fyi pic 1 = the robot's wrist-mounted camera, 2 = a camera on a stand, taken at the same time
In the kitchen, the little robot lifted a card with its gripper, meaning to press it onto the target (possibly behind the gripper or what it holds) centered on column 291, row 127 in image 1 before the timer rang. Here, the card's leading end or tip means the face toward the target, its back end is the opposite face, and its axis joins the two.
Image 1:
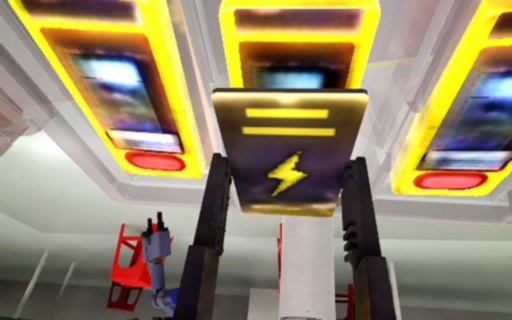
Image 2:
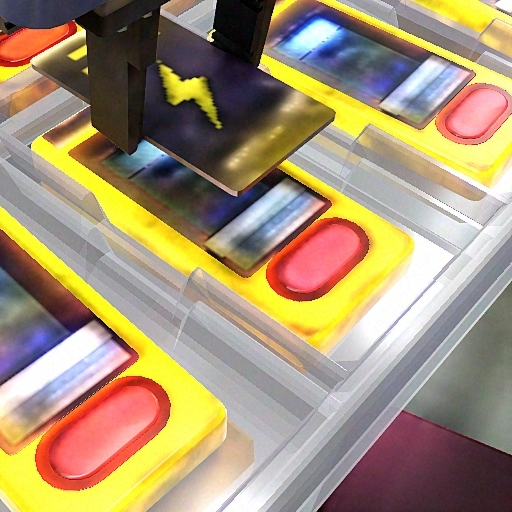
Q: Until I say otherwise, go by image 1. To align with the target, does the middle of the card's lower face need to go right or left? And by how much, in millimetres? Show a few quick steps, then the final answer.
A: Leading end at [287, 167], target at [291, 127]
Gap along the axis ≈ 34.3 mm
Pushed straight on, it lands at [290, 107]
Its miss has a component of 1.9 px left
Scale that way ≈ 2.01 px/mm
Offset = 1.9 / 2.01 = 0.9 mm
So: Right, 0.9 mm
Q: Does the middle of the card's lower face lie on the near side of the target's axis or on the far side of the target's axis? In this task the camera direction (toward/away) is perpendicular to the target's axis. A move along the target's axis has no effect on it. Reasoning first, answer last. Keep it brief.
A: Image 1: leading end at [287, 167], target at [291, 127]
Image 2: leading end at [180, 91], target at [215, 188]
Let g be the gap along the axis, d the offset away from image 1's camera, and s the offset to the right in image 1
s ≈ -1.0 mm
In image 1 it looks 16.8 mm out along the axis: 0.76 g + 0.65 d = 16.8
In image 2 it looks 30.5 mm out along the axis: 0.71 g - 0.48 d + 0.52 s = 30.5
Solving: g = 34.2 mm, d = -14.1 mm
So: Near side
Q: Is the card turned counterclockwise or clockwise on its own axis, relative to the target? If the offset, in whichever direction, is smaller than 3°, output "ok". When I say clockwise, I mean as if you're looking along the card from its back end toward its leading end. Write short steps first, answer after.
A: Across its leading end, its midline runs from [230, 165] to [345, 169]
Matched to the target, that would run from [230, 164] to [345, 169]
So it's rolled about 1° counterclockwise
So: ok
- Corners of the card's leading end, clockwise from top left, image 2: [28, 66], [135, 5], [338, 117], [237, 198]
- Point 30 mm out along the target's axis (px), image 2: [215, 120]
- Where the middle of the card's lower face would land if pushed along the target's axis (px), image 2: [183, 170]
